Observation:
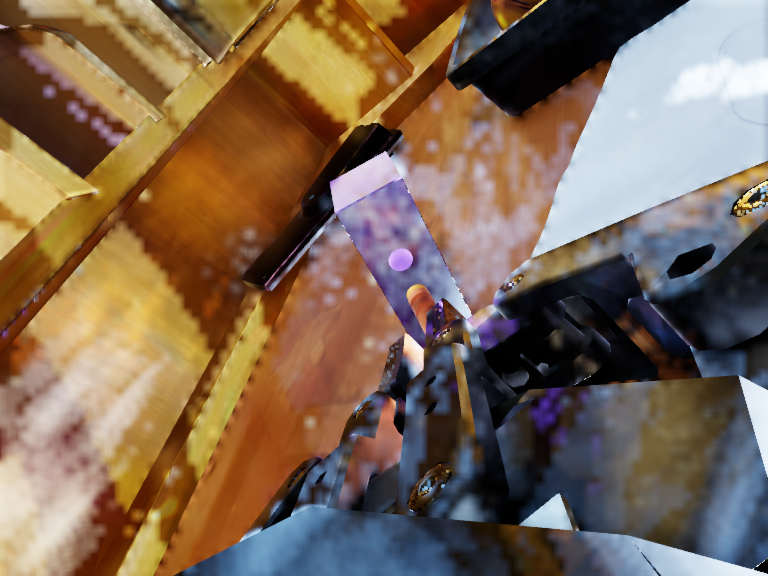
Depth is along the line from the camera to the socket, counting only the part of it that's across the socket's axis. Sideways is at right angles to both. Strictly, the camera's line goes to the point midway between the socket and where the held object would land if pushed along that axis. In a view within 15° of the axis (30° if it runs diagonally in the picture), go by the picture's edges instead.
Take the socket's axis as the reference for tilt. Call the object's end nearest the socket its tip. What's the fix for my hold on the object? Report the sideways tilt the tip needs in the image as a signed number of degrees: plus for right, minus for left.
4°
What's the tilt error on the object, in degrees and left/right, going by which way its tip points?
4° left
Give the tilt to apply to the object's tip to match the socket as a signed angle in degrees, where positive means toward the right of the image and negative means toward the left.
+4°
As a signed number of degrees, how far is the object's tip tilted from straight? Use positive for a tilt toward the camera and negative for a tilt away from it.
+7°
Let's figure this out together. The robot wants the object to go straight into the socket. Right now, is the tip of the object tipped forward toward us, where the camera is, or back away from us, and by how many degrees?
Forward toward us, 7 degrees.
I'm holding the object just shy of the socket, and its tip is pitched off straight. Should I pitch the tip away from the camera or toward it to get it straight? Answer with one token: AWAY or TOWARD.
AWAY
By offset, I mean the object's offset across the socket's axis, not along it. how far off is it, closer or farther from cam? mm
farther, 7.7 mm
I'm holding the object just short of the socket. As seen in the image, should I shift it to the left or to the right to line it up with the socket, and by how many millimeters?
To the left, 0.7 mm
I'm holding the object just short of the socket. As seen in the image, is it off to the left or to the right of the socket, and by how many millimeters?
To the right, 0.7 mm
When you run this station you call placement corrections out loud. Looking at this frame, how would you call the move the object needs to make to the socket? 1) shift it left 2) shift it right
1
